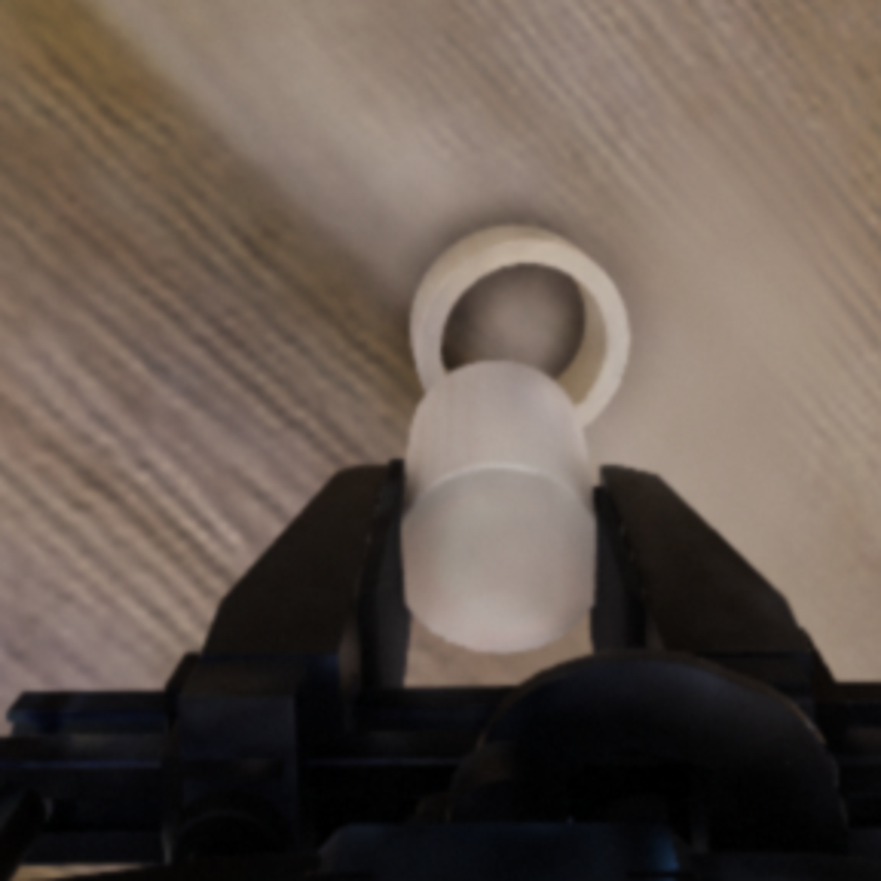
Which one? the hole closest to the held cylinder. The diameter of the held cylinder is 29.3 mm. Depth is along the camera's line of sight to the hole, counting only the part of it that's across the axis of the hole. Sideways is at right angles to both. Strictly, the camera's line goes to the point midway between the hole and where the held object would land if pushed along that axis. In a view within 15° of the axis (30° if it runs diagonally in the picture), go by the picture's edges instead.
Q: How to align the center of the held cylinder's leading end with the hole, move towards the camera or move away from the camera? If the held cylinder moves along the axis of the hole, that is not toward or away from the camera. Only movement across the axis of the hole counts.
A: Towards
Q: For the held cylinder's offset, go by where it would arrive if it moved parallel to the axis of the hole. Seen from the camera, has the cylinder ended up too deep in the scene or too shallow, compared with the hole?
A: Too deep
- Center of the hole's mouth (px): (525, 347)
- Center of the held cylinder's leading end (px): (496, 439)
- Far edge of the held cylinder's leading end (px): (533, 508)
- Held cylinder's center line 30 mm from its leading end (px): (499, 559)
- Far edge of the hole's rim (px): (561, 418)
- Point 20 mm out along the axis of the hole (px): (551, 387)
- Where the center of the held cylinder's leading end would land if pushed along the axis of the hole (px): (479, 398)
